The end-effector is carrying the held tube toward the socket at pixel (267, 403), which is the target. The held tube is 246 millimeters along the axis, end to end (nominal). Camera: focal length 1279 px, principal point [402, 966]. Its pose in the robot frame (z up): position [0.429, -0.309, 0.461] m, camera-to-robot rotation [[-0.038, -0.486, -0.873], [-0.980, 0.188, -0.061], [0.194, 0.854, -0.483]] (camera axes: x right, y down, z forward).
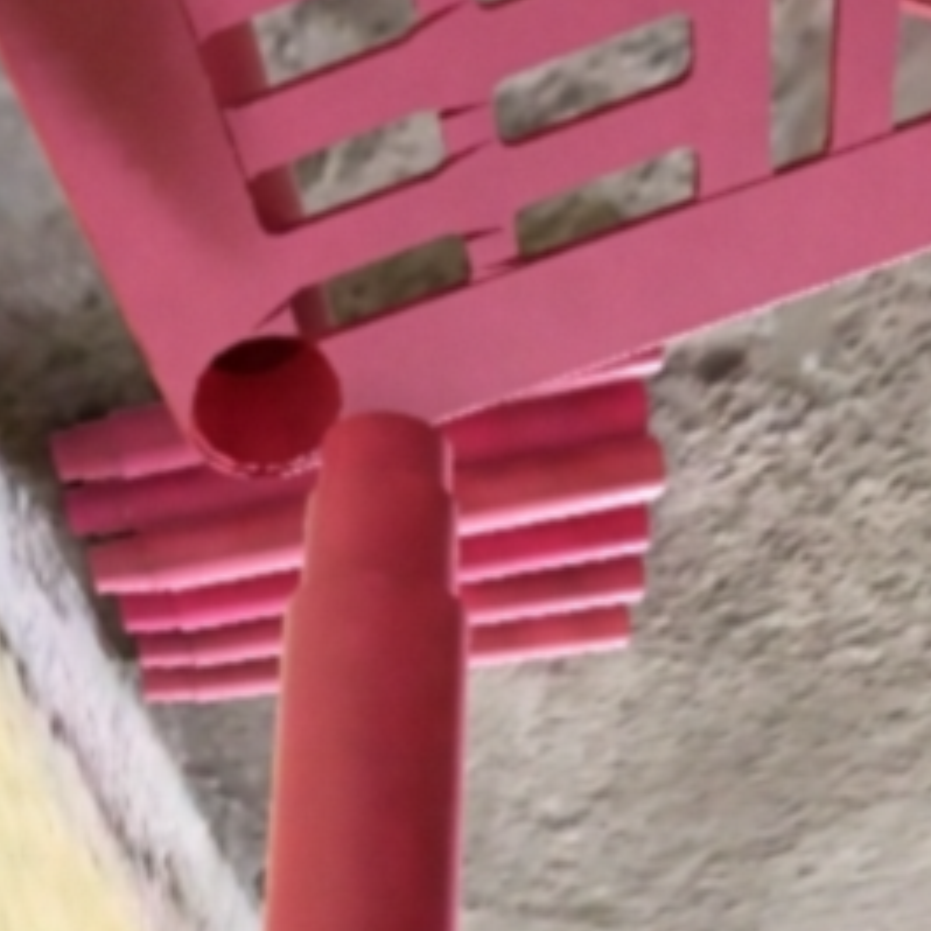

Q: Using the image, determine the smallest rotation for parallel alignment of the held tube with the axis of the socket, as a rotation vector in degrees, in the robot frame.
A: [14, 18, 0]

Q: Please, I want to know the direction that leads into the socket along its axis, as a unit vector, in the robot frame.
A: [0.00, 0.00, -1.00]

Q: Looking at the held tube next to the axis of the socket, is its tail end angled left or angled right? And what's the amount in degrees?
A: 16 degrees left

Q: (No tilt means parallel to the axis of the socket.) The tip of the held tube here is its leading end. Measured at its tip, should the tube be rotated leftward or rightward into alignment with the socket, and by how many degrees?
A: Leftward, 16°

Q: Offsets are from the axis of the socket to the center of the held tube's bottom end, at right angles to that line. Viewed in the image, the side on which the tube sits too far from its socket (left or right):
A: Right

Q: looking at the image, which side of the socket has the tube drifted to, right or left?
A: right

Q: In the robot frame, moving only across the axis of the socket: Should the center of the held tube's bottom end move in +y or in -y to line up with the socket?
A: +y

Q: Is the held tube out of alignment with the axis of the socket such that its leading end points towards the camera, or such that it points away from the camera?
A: towards

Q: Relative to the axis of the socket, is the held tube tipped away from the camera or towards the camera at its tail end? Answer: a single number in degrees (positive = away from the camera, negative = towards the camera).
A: 16

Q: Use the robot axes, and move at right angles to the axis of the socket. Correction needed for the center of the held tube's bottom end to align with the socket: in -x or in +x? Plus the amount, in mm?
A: 0.4 mm -x

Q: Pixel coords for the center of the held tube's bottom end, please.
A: [386, 451]

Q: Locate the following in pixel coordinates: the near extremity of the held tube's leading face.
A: [373, 410]

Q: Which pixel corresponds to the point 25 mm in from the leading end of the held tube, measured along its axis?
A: [377, 620]

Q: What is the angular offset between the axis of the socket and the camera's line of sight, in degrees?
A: 37

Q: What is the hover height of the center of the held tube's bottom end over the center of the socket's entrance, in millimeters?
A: 14.3

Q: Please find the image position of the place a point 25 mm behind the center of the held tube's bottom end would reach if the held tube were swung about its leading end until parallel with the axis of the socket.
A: [423, 580]

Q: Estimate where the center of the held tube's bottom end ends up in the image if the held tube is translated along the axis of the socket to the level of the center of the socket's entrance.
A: [367, 385]

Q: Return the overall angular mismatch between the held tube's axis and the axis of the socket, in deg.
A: 23
